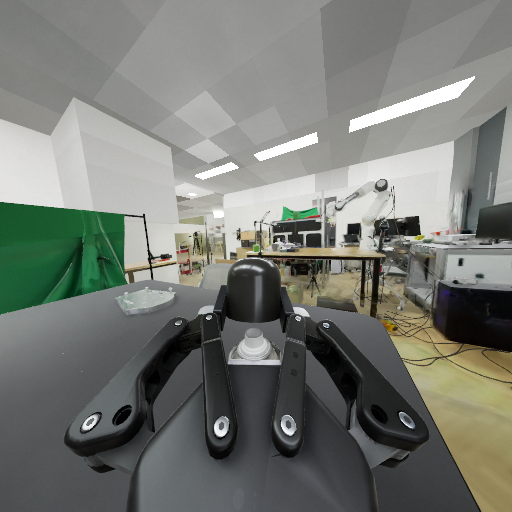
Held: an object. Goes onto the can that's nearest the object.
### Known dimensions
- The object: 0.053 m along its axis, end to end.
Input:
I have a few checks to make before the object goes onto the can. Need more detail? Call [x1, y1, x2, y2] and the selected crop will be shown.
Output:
[200, 240, 320, 360]
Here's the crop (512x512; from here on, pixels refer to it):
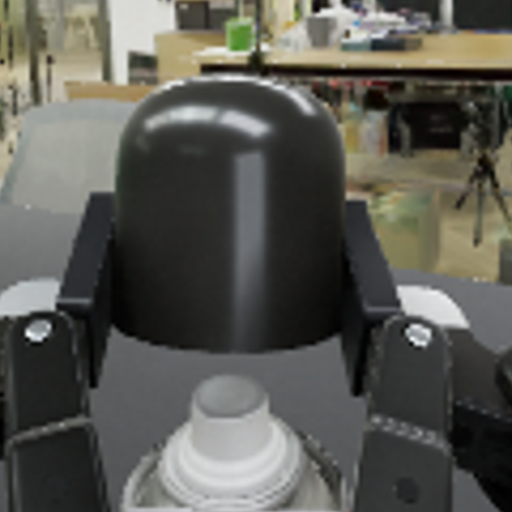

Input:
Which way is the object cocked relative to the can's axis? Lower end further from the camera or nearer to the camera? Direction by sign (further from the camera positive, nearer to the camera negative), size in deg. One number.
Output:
-13

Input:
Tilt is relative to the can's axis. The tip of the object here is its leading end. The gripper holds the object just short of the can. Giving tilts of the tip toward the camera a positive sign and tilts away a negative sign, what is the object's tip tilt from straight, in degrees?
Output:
+13°

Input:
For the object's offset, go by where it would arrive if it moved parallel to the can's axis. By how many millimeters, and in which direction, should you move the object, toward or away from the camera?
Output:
4.6 mm toward the camera

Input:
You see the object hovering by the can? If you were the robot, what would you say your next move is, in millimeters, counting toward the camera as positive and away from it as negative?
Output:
+4.6 mm

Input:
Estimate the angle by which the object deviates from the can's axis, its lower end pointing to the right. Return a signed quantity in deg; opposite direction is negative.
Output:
-5

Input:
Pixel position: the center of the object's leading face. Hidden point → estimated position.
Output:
(226, 314)

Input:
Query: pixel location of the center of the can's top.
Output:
(228, 394)

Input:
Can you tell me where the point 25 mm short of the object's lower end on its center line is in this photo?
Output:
(230, 200)

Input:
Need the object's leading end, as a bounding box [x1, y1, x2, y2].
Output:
[107, 286, 345, 354]

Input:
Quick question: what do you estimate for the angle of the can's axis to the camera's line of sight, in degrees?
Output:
56

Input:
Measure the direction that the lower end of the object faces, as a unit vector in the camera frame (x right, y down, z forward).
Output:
[-0.03, 0.99, -0.11]

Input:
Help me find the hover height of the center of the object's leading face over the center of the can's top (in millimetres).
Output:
16.1

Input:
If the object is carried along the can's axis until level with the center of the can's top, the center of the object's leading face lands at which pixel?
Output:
(230, 381)
